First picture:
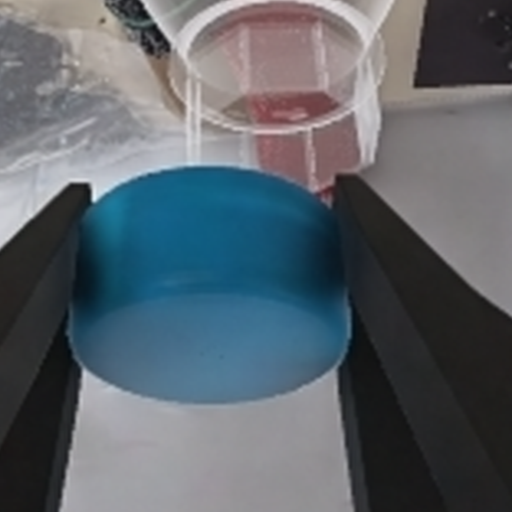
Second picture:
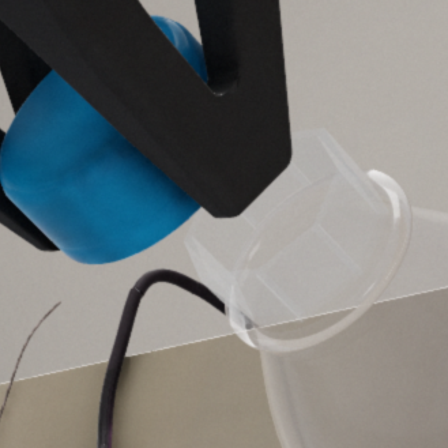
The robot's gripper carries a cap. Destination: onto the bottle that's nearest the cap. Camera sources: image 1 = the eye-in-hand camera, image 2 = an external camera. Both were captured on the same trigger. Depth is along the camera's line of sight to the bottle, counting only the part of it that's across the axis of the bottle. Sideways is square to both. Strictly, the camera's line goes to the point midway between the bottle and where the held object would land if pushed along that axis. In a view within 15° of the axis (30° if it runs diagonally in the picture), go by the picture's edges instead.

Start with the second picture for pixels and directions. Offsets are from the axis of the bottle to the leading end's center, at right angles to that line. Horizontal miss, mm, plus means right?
-8 mm
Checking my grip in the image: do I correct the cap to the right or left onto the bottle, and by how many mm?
Right, 8 mm
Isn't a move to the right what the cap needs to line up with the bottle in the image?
Yes
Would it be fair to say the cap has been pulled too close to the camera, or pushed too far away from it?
pushed
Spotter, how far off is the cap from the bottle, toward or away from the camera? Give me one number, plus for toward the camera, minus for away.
-7 mm
